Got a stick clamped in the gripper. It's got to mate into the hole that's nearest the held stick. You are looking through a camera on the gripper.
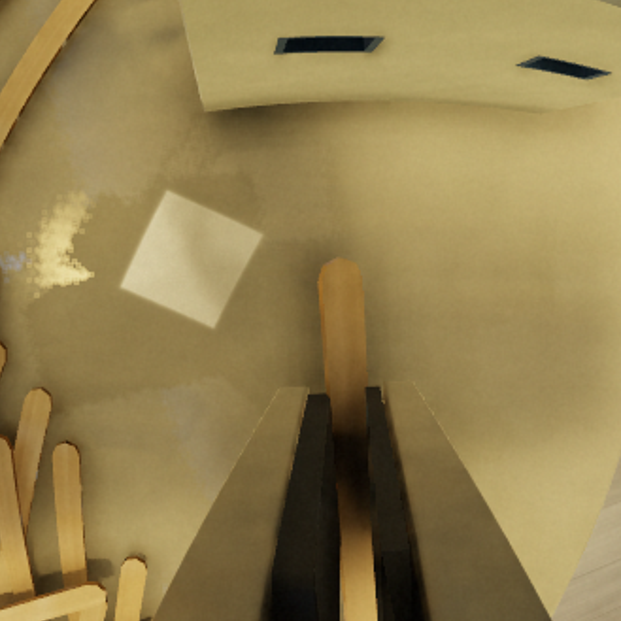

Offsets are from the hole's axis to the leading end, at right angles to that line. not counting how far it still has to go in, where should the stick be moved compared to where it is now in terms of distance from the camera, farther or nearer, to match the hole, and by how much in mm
nearer, 3.8 mm
